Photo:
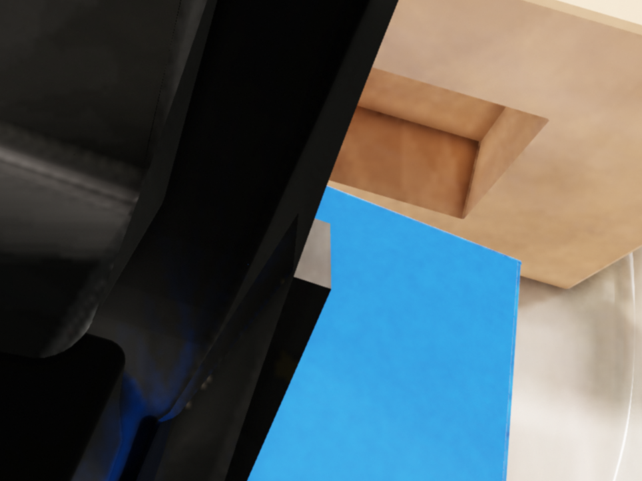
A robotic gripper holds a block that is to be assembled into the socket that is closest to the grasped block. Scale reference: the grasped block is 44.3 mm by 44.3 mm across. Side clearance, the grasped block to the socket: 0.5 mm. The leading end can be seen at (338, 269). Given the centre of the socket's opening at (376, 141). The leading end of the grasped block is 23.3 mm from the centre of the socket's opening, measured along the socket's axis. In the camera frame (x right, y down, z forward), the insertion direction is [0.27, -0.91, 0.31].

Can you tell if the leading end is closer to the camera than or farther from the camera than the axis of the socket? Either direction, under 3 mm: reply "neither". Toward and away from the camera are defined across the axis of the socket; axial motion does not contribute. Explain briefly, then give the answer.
Leading end at (338, 269), socket at (376, 141)
Gap along the axis ≈ 23.3 mm
Pushed straight in, it lands at (370, 151)
Its miss has a component of 11.3 px farther from the camera
Scale that way ≈ 2.51 px/mm
Offset = 11.3 / 2.51 = 4.5 mm
Final answer: Farther

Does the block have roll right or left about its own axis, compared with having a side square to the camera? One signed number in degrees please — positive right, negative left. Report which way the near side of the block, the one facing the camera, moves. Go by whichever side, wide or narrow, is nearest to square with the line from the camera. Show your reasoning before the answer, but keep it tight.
Across its leading end, its midline runs from (217, 225) to (451, 310)
Square to the camera, that would run from (213, 243) to (465, 295)
So it's rolled about 17° right
Final answer: +17

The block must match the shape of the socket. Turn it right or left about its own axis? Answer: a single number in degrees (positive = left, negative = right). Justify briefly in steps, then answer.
Across its leading end, its midline runs from (217, 225) to (451, 310)
Matched to the socket, that would run from (213, 238) to (462, 300)
So it's rolled about 12° right
Final answer: +12

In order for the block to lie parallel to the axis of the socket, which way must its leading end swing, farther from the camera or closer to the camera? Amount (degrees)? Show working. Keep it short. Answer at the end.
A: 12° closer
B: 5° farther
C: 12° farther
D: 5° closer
If it were straight, the block would be seen about 73° from end-on
It's seen about 61° from end-on
Its rear end leans 73 - 61 = 12° closer to the camera, so its leading end points farther from the camera
Final answer: A
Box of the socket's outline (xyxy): [250, 33, 550, 219]
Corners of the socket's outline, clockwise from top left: (256, 33), (550, 119), (463, 219), (250, 157)
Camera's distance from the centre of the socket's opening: 13.6 cm
